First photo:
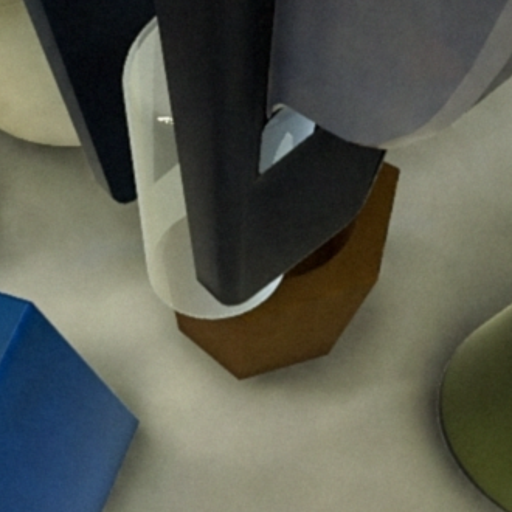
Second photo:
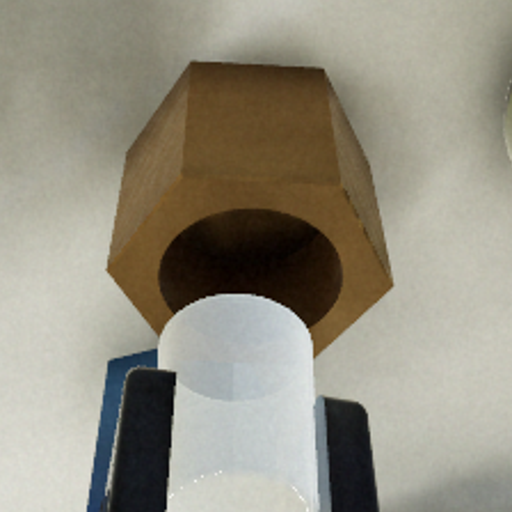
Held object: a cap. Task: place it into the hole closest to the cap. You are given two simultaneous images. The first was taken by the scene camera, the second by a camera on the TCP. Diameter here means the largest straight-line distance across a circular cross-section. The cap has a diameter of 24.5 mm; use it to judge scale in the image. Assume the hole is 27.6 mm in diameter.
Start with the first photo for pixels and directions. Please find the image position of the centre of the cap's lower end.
(214, 259)
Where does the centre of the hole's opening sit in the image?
(275, 213)
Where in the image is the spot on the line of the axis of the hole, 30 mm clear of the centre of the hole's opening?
(313, 2)
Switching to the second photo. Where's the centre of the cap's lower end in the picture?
(235, 351)
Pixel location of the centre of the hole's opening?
(250, 280)
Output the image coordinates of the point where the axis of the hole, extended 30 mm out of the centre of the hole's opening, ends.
(252, 449)
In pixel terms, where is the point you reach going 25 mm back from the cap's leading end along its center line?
(236, 481)
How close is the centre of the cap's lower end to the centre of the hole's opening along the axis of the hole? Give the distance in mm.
1 mm
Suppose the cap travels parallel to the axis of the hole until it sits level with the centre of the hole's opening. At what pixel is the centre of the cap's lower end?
(235, 345)
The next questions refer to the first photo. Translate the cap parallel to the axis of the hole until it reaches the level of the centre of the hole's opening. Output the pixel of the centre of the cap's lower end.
(214, 264)
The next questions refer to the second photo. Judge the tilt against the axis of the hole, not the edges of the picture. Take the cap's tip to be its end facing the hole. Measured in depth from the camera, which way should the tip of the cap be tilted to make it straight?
Toward the camera
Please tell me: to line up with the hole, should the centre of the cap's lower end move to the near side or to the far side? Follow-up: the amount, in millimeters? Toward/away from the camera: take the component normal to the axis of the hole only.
near side, 14 mm
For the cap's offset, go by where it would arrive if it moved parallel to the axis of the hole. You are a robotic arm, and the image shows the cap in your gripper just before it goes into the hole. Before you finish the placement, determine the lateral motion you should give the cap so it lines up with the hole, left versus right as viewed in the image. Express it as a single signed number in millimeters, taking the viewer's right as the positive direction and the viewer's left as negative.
+2 mm
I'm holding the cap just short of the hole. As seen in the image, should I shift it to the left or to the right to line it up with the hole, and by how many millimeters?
To the right, 2 mm
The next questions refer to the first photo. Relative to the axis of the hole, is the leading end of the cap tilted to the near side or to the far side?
near side
